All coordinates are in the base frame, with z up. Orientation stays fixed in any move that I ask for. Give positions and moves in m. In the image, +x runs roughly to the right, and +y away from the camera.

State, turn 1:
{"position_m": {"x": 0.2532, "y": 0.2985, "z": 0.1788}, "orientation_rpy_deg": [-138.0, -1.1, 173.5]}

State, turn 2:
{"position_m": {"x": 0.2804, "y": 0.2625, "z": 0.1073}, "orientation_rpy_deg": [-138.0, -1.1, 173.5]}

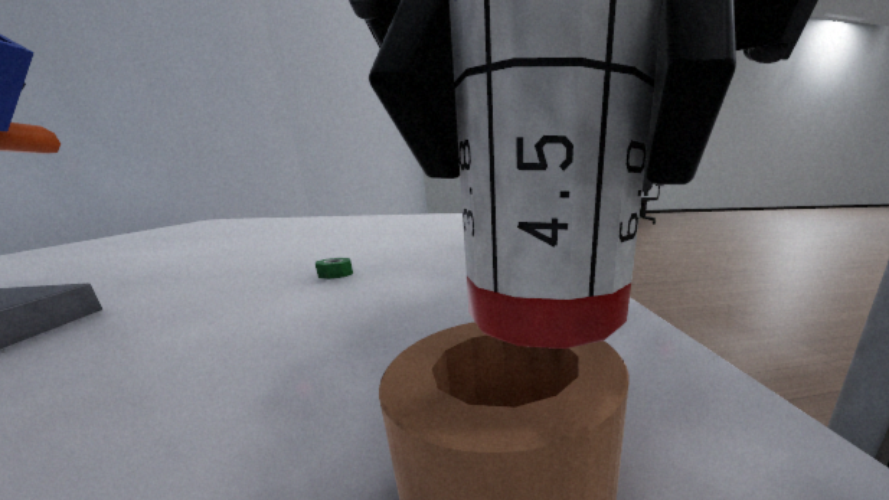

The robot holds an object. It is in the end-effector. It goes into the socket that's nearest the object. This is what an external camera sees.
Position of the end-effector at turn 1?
{"x": 0.2532, "y": 0.2985, "z": 0.1788}
